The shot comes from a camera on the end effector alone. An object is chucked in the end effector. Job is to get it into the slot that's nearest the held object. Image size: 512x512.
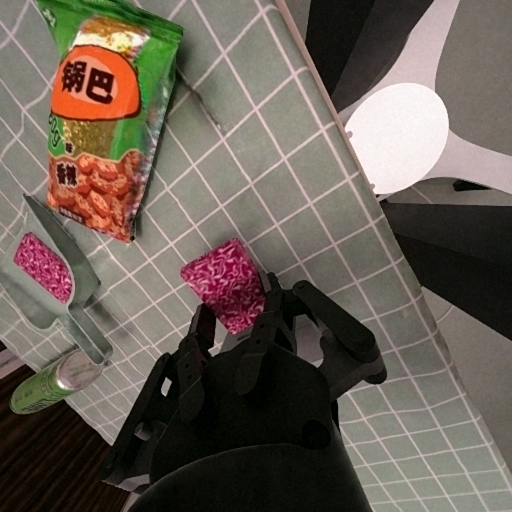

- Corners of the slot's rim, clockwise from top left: (237, 337), (287, 316), (287, 320), (236, 341)
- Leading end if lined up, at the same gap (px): (257, 324)
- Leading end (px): (255, 321)
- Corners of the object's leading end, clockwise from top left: (233, 332), (278, 308), (279, 310), (233, 334)
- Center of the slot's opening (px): (261, 329)
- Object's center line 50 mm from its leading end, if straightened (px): (229, 283)
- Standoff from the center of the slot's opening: 7 mm
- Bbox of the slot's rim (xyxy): [236, 316, 287, 341]
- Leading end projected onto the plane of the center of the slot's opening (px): (259, 327)
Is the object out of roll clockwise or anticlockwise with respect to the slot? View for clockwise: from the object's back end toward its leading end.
Anticlockwise
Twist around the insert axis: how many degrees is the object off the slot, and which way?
11.7°, counterclockwise
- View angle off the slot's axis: 60.5 degrees
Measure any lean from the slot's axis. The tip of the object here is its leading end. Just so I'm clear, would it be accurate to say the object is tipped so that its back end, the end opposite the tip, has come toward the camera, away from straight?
Yes
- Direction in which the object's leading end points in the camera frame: [0.48, 0.79, 0.38]
